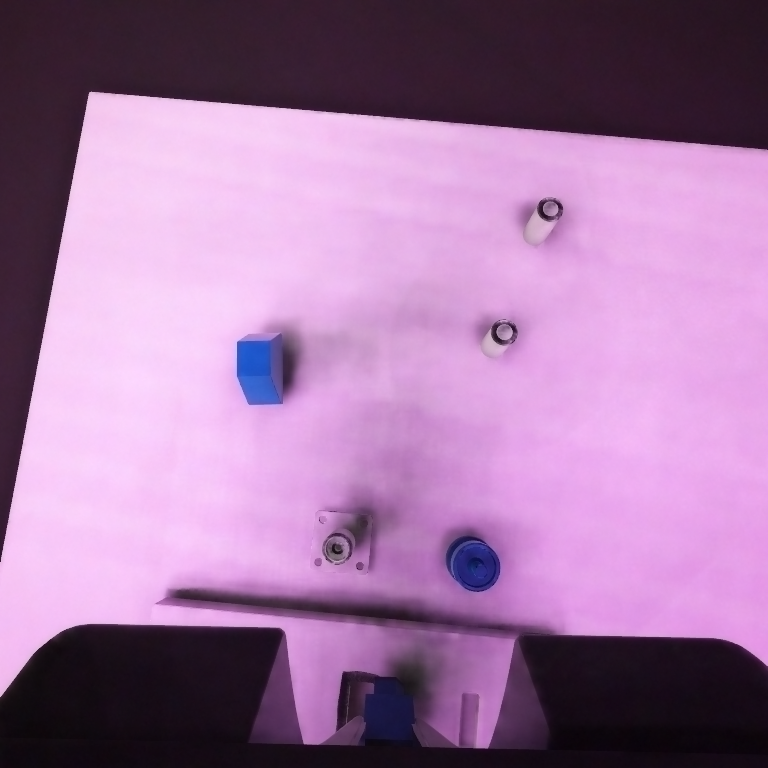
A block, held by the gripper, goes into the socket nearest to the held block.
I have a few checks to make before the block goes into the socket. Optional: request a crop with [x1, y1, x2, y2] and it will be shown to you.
[310, 608, 470, 768]
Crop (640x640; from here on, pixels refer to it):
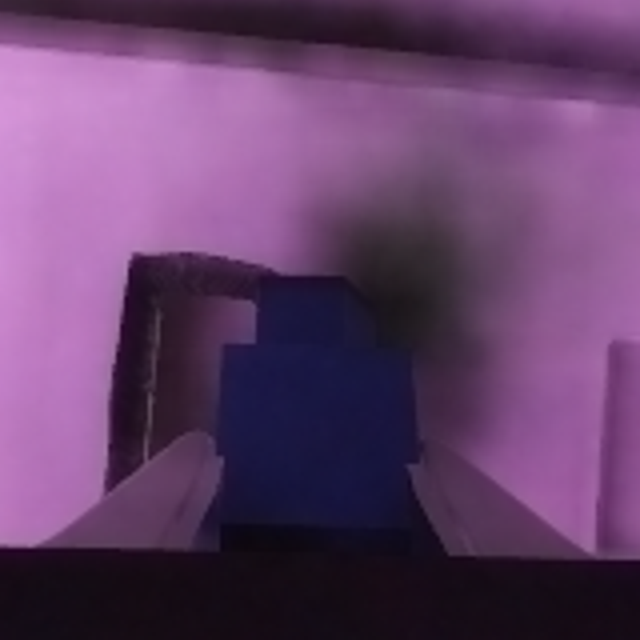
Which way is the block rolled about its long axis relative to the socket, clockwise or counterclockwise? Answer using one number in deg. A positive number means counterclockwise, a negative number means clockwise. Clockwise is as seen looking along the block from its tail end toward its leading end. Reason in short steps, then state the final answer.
Across its leading end, its midline runs from (255, 389) to (372, 393)
Matched to the socket, that would run from (255, 385) to (371, 396)
So it's rolled about 4° counterclockwise
Answer: 4
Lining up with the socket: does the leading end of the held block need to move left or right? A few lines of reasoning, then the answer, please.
Leading end at (313, 391), socket at (216, 438)
Gap along the axis ≈ 3.9 mm
Pushed straight in, it lands at (313, 369)
Its miss has a component of 94.6 px right
Scale that way ≈ 14.57 px/mm
Offset = 94.6 / 14.57 = 6.5 mm
Answer: left
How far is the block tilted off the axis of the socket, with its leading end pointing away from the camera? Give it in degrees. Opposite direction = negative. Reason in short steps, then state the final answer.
Leading end at (313, 391)
10 mm back along its center line: (313, 495)
If it were straight, that would be at (314, 453)
The difference has a component of 44.1 px farther from the camera
At about 17.17 px/mm, that's 44.1 / 17.17 = 2.6 mm
Its tail end leans asin(2.6 / 10) = 15° that way, so its leading end points closer to the camera
Answer: -15
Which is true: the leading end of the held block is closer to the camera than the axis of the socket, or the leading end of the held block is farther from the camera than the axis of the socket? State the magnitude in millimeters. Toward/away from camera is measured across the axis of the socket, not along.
4.6 mm closer
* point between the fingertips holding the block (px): (303, 499)
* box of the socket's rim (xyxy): [134, 291, 293, 582]
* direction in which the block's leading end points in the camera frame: [0.01, -0.10, 0.99]
